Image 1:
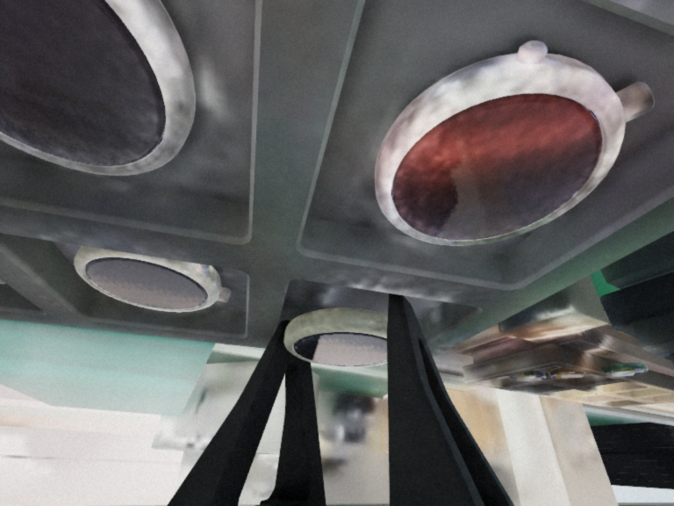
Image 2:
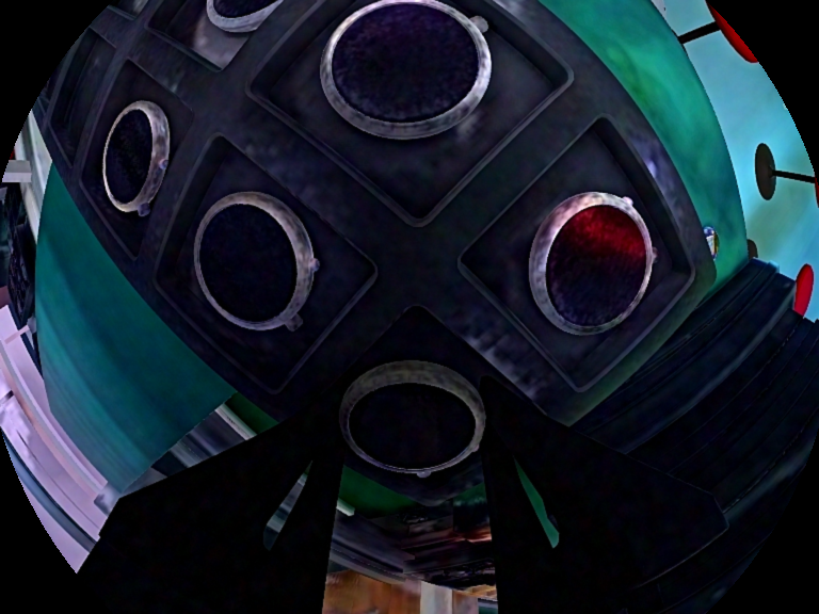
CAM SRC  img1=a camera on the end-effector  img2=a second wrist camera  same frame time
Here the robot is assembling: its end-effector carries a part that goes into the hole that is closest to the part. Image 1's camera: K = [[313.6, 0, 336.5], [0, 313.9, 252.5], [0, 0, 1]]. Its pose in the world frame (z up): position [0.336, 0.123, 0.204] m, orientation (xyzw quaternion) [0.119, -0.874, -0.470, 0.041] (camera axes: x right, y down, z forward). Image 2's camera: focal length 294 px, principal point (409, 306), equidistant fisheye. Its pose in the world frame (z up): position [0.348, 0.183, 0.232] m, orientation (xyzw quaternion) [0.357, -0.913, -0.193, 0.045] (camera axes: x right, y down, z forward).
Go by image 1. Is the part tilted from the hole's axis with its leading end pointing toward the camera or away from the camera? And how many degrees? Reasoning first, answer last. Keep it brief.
If it were straight, the part would be seen about 70° from end-on
It's seen about 69° from end-on
Its tail end leans 70 - 69 = 1° toward the camera, so its leading end points away from the camera
So: 1° away
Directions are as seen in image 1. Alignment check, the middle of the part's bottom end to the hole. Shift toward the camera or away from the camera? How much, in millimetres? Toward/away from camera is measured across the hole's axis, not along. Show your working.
Image 1: leading end at (346, 329), hole at (362, 328)
Image 2: leading end at (412, 415), hole at (425, 423)
Let g be the gap along the axis, d the offset away from image 1's camera, and s the offset to the right in image 1
s ≈ -6.3 mm
In image 1 it looks 0.7 mm out along the axis: 0.94 g + 0.35 d + 0.01 s = 0.7
In image 2 it looks -4.1 mm across the axis (right is positive): -0.44 d + 0.9 s = -4.1
Solving: g = 2.1 mm, d = -3.6 mm
So: 3.6 mm away
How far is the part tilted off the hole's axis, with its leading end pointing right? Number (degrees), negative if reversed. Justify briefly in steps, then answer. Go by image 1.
Leading end at (346, 329)
10 mm back along its center line: (345, 356)
If it were straight, that would be at (345, 356)
The difference has a component of 0.3 px right
At about 2.78 px/mm, that's 0.3 / 2.78 = 0.1 mm
Its tail end leans asin(0.1 / 10) = 1° that way, so its leading end points left
So: -1
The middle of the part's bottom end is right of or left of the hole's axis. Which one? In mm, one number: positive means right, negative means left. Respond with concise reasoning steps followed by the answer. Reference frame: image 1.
Leading end at (346, 329), hole at (362, 328)
Gap along the axis ≈ 2.1 mm
Pushed straight in, it lands at (346, 324)
Its miss has a component of 16.3 px left
Scale that way ≈ 2.6 px/mm
Offset = 16.3 / 2.6 = 6.3 mm
So: -6.3
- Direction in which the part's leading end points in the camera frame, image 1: [0.03, -0.82, 0.57]
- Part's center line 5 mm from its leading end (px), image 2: (411, 426)
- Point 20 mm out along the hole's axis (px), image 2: (424, 470)
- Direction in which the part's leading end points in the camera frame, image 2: [0.04, -0.37, 0.93]
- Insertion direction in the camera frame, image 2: [0.06, -0.38, 0.92]
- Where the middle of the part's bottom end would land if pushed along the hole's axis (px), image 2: (412, 411)
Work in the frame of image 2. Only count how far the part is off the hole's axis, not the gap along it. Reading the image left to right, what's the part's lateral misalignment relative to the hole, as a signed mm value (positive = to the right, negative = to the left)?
-4.3 mm
